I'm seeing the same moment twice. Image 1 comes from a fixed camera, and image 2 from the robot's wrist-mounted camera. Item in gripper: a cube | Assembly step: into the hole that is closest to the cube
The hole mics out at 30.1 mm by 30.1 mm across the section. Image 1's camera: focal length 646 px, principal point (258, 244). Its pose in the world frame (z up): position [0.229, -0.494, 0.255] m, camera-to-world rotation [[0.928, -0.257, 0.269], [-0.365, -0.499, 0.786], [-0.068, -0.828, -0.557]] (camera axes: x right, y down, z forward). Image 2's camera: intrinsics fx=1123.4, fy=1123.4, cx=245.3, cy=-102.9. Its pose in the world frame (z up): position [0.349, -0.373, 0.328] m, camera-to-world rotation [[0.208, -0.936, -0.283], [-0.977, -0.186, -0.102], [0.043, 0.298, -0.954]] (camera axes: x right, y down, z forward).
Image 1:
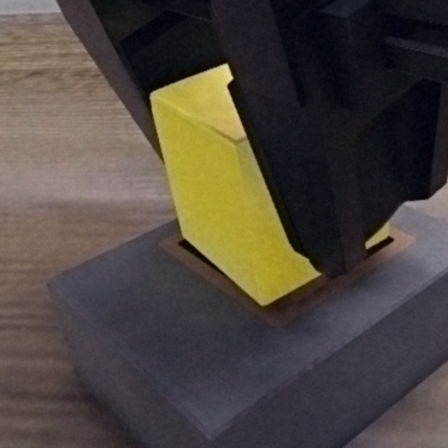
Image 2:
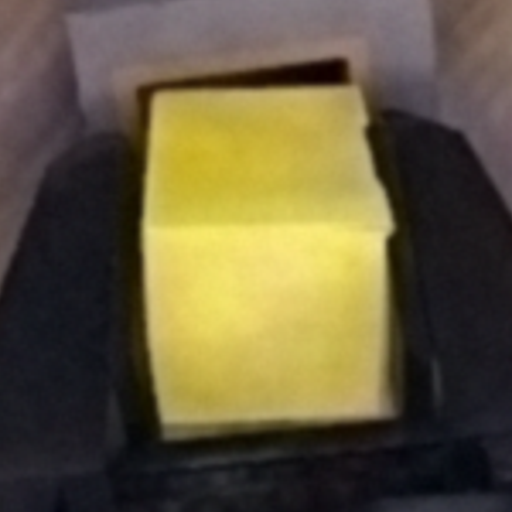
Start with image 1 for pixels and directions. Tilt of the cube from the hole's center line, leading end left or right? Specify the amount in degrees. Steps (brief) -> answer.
Leading end at (282, 237)
10 mm back along its center line: (276, 193)
If it were straight, that would be at (279, 192)
The difference has a component of 3.5 px left
At about 5.49 px/mm, that's 3.5 / 5.49 = 0.6 mm
Its rear end leans asin(0.6 / 10) = 3° that way, so its leading end points right
Answer: right, 3°
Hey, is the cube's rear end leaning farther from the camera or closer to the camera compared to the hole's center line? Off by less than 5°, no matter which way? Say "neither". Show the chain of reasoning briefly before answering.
If it were straight, the cube would be seen about 57° from end-on
It's seen about 55° from end-on
Its rear end leans 57 - 55 = 2° closer to the camera, so its leading end points farther from the camera
Answer: neither
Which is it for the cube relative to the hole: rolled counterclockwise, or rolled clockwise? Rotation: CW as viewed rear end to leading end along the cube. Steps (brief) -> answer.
Across its leading end, its midline runs from (218, 270) to (340, 208)
Matched to the hole, that would run from (224, 274) to (334, 205)
So it's rolled about 7° clockwise
Answer: clockwise
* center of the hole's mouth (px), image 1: (284, 241)
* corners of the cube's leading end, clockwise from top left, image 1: (181, 237), (297, 182), (390, 238), (263, 309)
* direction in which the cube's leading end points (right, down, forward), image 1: [0.13, 0.80, 0.58]
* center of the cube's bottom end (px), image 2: (256, 173)
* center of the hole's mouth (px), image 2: (254, 165)
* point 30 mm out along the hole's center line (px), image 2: (267, 298)
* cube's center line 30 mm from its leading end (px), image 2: (268, 324)
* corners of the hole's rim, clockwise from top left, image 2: (134, 85), (347, 56), (368, 240), (166, 268)
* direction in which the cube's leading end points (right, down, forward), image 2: [-0.04, -0.37, 0.93]
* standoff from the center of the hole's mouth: 1.2 mm
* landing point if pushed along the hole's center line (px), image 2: (256, 169)
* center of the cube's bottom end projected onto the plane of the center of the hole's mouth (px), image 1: (282, 243)
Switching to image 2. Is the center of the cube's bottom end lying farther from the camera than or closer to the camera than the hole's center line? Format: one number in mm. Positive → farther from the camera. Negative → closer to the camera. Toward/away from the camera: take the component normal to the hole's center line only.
0.7
